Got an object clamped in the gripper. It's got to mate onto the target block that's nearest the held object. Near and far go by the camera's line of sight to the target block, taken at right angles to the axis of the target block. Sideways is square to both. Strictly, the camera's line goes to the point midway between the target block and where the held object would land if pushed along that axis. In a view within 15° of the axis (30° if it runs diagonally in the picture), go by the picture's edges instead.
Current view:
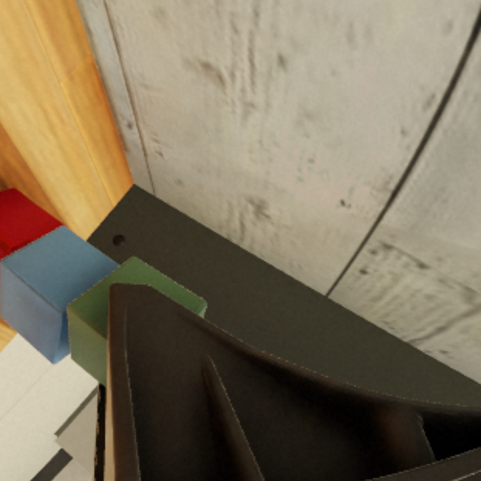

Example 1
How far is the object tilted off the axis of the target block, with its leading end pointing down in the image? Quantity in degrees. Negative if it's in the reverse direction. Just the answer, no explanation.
0.3
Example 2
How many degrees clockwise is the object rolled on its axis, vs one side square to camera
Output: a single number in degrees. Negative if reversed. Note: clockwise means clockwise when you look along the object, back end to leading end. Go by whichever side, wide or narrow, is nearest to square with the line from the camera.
29.7
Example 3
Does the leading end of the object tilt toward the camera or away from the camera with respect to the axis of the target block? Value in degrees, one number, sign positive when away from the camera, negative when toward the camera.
5.7
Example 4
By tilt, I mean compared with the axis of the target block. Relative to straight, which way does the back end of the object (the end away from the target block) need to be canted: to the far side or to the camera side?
Far side
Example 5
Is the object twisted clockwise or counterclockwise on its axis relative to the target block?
Counterclockwise
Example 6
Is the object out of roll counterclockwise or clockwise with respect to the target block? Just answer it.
Counterclockwise
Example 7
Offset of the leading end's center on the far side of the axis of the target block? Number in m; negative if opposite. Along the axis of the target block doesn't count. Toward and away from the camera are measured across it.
-0.004
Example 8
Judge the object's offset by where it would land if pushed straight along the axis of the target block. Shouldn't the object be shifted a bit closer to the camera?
No
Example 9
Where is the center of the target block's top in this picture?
(89, 319)
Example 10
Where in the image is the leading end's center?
(100, 308)
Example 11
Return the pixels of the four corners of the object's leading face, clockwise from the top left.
(65, 304), (133, 253), (128, 310), (69, 358)
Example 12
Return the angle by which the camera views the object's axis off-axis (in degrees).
64.8°
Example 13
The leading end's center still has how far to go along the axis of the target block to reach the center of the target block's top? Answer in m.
0.002 m
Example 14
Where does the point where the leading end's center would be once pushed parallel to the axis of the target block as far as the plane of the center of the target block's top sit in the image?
(96, 304)
